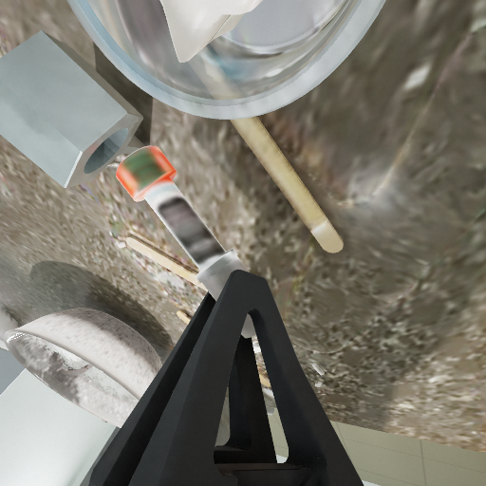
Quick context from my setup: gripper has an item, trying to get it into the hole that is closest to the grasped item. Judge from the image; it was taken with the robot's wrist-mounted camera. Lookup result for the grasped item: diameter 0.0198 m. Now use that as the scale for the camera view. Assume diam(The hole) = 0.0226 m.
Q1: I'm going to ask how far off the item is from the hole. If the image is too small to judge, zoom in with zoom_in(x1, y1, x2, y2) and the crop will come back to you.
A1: zoom_in(0, 90, 270, 360)
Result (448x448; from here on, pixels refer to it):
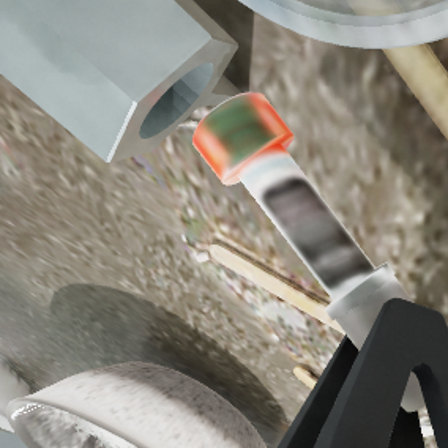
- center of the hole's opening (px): [177, 101]
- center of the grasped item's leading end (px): [225, 116]
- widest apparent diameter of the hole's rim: 103 px
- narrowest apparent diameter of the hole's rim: 28 px
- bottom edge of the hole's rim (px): [141, 138]
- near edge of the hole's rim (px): [165, 92]
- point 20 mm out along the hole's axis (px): [247, 164]
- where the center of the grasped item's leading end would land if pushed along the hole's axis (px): [196, 88]
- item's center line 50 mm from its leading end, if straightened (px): [380, 257]
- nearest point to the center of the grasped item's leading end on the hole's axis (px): [208, 129]

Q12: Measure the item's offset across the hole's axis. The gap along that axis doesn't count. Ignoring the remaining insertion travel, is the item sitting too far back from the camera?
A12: Yes.

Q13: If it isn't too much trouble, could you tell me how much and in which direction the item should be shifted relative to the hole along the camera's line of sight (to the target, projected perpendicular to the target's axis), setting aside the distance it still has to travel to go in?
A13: 3.7 mm toward the camera

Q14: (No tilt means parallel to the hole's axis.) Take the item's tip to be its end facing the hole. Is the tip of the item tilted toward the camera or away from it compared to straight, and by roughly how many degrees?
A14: Away from the camera, 9°

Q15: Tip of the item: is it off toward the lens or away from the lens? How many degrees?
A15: Away from the lens, 9°
